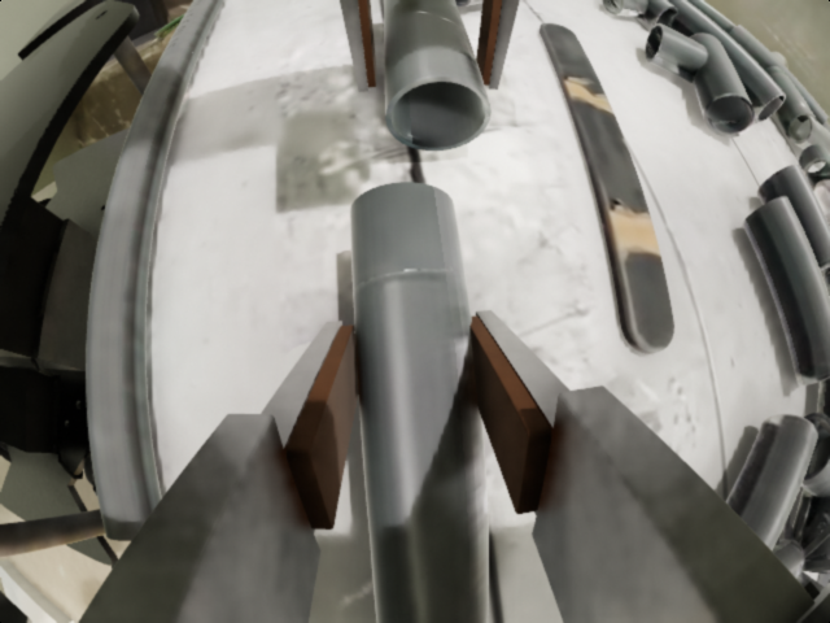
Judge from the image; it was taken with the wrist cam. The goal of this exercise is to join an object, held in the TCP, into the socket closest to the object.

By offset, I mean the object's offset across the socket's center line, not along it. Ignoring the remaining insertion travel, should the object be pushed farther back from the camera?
Yes.
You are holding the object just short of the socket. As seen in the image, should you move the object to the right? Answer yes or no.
Yes
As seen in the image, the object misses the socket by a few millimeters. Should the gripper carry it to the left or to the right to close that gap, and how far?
To the right, 13 mm
